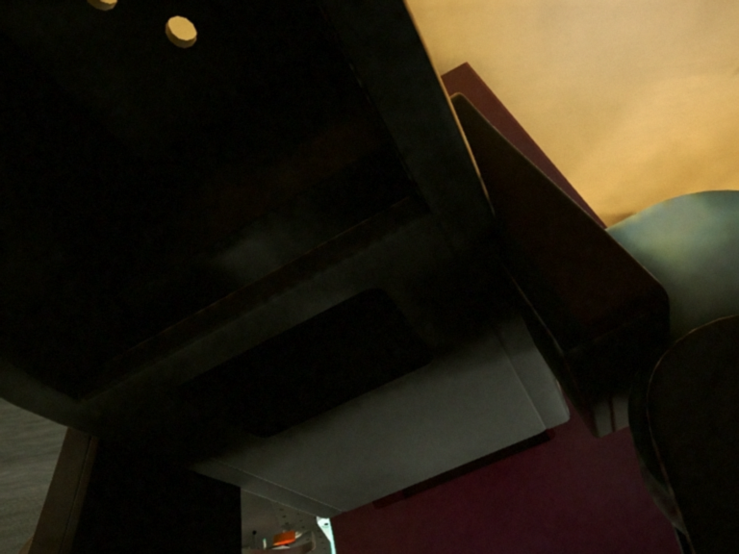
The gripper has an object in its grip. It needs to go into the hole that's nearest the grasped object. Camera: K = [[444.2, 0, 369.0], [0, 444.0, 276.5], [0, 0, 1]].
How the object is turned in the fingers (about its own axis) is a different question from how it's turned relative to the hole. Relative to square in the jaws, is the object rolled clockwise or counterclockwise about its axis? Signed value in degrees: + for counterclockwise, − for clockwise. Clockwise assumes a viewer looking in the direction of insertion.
-0.9
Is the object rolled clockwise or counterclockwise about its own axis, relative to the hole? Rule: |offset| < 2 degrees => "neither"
neither
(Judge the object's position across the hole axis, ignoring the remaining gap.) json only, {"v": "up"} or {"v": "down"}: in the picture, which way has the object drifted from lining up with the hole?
{"v": "down"}
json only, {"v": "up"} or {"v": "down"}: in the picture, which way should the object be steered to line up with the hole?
{"v": "up"}
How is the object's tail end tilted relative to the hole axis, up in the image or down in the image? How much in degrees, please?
Up, 7.3 degrees
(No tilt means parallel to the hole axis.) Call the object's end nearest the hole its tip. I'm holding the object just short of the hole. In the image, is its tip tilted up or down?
Down
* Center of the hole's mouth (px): [427, 385]
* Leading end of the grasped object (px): [405, 361]
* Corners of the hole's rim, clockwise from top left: [330, 345], [471, 279], [557, 437], [374, 511]
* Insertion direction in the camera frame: [0.36, 0.48, 0.80]
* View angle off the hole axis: 21.7 degrees
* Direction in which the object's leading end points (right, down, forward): [0.45, 0.56, 0.70]
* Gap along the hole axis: 31.4 mm
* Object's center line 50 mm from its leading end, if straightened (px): [269, 211]
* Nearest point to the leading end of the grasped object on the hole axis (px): [388, 341]
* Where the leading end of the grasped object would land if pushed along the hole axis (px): [442, 401]
